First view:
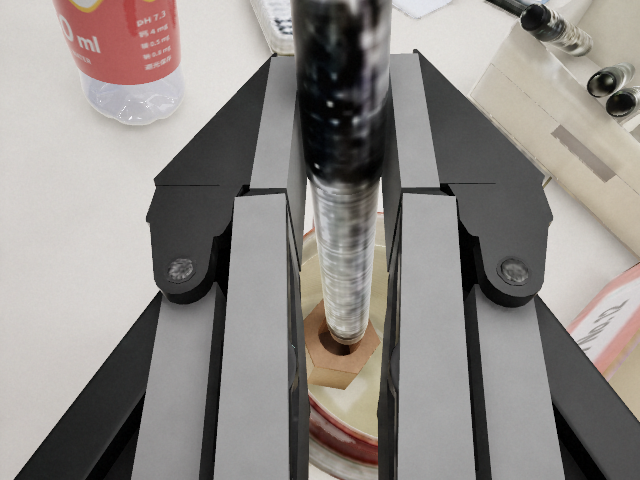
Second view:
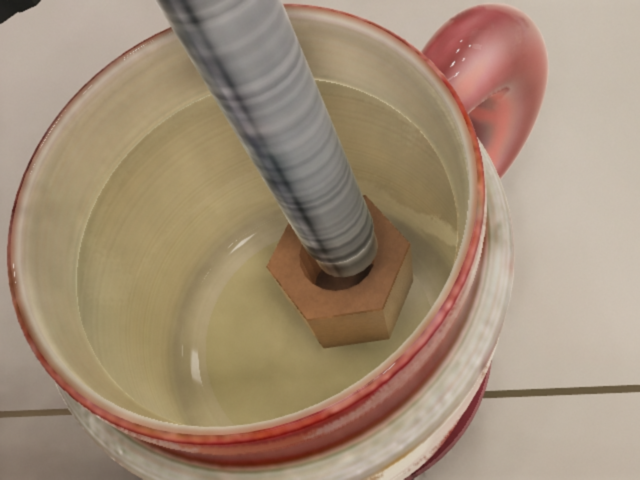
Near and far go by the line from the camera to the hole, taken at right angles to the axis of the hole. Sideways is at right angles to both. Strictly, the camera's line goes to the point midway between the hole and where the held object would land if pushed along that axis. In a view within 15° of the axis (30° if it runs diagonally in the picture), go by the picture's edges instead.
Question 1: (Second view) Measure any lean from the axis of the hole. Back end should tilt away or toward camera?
toward

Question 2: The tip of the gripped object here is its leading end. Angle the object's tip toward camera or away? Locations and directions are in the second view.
away

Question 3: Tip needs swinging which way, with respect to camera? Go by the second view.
Away from the camera.

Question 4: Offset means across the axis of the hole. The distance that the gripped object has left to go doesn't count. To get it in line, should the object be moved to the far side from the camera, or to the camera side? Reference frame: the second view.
To the far side from the camera, 1.8 mm.

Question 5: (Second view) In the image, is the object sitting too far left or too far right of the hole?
Right

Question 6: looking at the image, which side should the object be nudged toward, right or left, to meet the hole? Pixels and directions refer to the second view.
left

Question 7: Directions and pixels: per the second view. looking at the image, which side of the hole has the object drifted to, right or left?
right

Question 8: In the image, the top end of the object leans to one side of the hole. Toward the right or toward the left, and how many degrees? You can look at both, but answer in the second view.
Toward the left, 6°

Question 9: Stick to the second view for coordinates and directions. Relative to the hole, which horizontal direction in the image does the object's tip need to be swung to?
Left
